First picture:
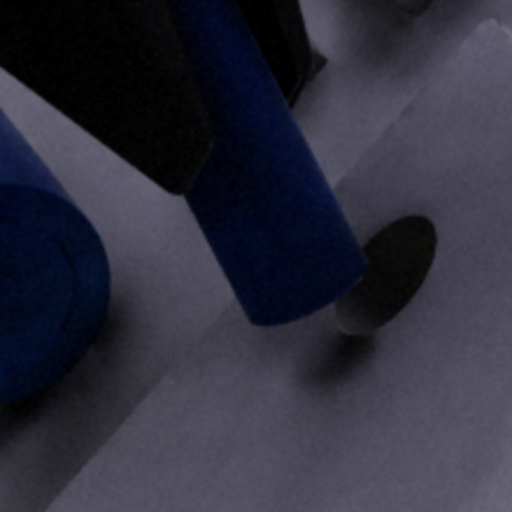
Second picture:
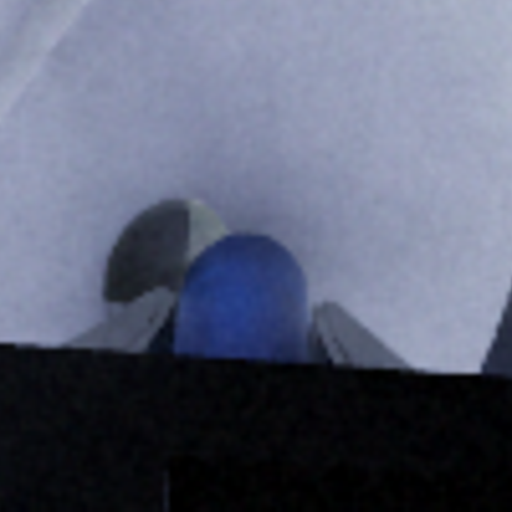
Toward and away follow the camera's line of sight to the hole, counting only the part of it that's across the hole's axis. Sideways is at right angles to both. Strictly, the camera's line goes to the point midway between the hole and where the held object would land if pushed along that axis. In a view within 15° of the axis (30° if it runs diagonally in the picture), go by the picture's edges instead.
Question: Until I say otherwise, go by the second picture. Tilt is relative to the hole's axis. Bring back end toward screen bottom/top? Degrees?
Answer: Toward screen top, 16°

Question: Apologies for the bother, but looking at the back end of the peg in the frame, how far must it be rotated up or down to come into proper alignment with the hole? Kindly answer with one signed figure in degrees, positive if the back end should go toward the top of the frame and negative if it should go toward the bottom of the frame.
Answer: +16°

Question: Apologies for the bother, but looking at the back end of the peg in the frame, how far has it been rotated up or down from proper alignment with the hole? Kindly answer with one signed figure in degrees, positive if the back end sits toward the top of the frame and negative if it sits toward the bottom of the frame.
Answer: -16°

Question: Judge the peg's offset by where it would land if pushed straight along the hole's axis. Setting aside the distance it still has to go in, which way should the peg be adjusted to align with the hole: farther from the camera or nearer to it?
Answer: Nearer

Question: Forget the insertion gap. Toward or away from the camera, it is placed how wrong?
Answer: Too far away from the camera

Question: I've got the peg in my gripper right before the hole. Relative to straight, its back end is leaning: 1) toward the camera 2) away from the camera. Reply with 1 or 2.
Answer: 1

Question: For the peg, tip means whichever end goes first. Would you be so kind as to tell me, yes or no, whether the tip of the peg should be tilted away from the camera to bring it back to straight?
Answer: No

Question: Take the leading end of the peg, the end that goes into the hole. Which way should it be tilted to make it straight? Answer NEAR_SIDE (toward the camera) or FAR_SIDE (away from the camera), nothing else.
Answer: NEAR_SIDE
